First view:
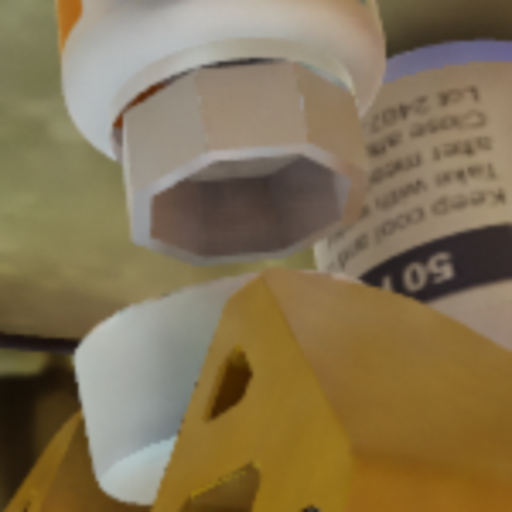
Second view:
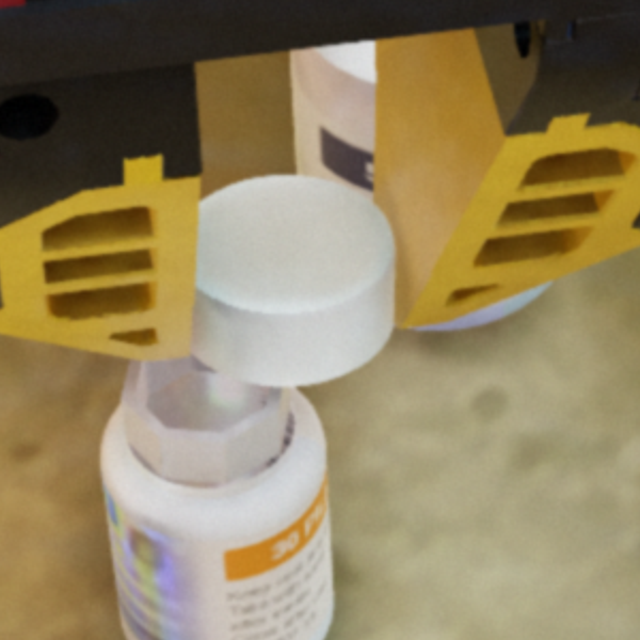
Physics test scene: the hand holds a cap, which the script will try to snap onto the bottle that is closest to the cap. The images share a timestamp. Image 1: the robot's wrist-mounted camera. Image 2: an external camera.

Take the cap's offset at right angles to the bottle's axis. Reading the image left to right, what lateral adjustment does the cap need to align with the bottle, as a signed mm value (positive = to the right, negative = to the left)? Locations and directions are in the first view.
+3 mm
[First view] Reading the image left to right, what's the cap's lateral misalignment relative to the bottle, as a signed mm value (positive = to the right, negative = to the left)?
-3 mm
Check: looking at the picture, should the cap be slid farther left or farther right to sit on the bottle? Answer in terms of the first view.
Farther right
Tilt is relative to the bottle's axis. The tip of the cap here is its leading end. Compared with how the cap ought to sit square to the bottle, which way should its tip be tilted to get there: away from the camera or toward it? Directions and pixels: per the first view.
Away from the camera
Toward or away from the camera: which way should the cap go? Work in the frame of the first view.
Toward the camera
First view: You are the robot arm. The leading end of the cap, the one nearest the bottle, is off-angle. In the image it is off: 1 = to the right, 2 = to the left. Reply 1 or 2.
2
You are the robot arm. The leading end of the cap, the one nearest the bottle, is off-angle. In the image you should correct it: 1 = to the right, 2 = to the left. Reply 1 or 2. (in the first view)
1
